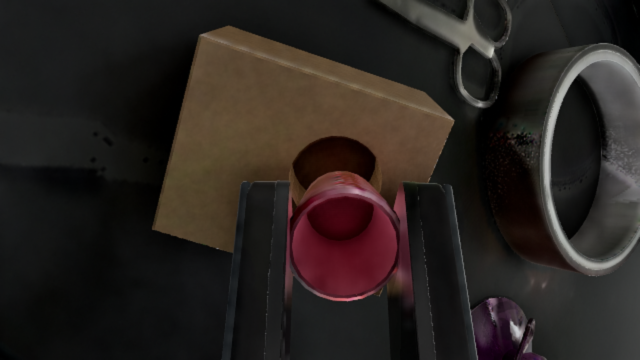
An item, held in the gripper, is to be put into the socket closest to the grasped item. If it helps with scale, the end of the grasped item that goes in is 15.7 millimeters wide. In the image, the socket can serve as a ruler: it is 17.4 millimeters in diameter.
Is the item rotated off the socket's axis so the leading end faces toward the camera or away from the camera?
away
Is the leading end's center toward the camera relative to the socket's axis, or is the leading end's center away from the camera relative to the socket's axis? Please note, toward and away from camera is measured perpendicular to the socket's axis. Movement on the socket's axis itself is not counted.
away
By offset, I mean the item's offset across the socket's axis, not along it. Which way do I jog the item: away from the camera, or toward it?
toward
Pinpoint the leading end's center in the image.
[339, 205]
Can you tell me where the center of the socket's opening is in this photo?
[335, 181]
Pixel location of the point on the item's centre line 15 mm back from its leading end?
[343, 234]
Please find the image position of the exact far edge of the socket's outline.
[338, 224]
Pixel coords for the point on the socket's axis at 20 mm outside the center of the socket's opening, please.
[338, 226]
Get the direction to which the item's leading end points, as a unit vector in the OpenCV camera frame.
[0.00, -0.24, 0.97]
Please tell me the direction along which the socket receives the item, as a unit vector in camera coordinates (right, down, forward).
[0.01, -0.34, 0.94]
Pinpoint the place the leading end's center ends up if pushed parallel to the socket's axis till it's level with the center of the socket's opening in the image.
[338, 195]
